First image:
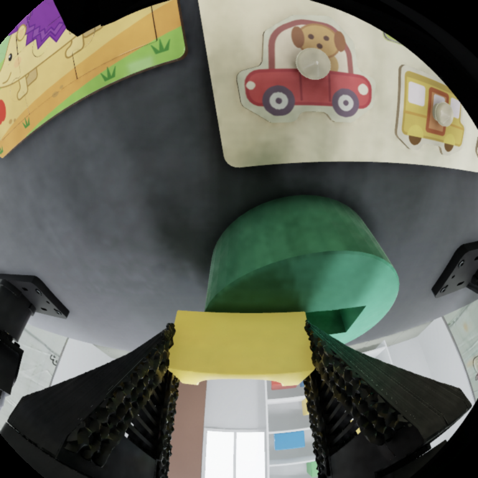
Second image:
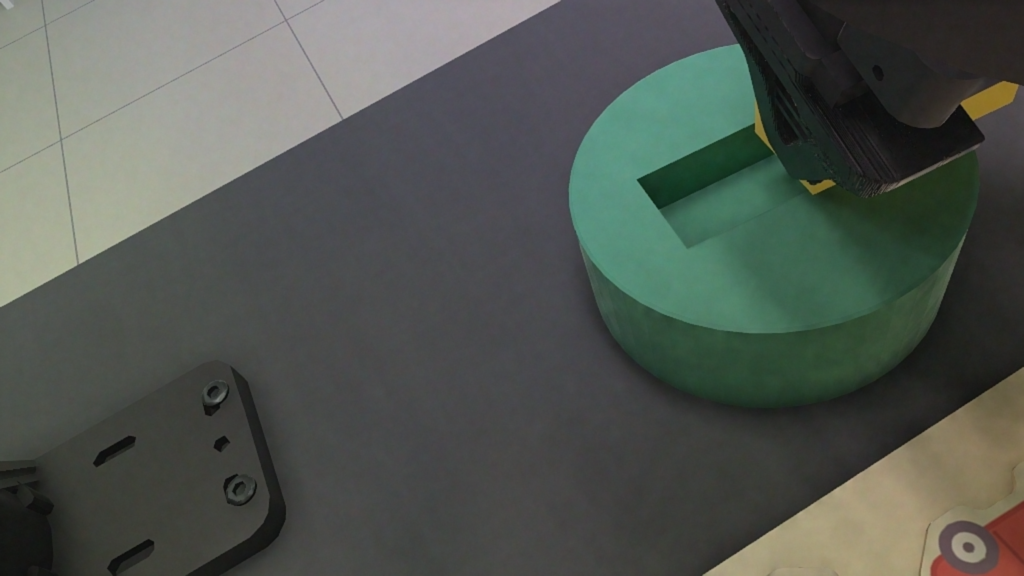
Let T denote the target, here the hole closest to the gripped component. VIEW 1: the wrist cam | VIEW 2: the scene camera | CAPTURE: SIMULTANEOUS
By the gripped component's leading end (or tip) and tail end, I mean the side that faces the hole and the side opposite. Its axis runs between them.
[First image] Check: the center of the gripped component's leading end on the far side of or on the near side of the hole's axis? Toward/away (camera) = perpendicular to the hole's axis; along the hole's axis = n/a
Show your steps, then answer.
The first image: leading end at (241, 326), hole at (306, 326)
The second image: leading end at (878, 119), hole at (758, 166)
Let g be the gap along the axis, d the offset away from the first image's camera, and s the offset to the right in the first image
s ≈ -33.1 mm
In the first image it looks -5.8 mm out along the axis: 0.9 g + 0.43 d + 0.07 s = -5.8
In the second image it looks 31.0 mm across the axis (right is positive): -0.66 d - 0.75 s = 31.0
Solving: g = 0.6 mm, d = -9.4 mm
=> Near side

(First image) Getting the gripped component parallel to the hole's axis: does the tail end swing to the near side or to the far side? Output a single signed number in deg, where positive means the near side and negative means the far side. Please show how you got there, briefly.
If it were straight, the gripped component would be seen about 63° from end-on
It's seen about 62° from end-on
Its tail end leans 63 - 62 = 1° to the near side, so its leading end points to the far side
=> -1

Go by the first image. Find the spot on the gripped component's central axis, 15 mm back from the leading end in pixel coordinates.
(240, 354)

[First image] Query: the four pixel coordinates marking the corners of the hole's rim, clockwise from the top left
(250, 314), (366, 305), (346, 332), (249, 340)

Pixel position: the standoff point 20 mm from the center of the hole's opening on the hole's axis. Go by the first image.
(312, 361)

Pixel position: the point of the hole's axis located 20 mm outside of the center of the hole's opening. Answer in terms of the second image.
(758, 112)

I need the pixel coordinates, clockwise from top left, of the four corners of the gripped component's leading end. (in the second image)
(754, 133), (938, 48), (1011, 104), (812, 196)

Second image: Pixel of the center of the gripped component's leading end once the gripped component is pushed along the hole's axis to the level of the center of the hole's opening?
(878, 120)

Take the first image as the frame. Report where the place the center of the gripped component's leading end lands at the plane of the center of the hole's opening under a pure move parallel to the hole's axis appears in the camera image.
(241, 325)
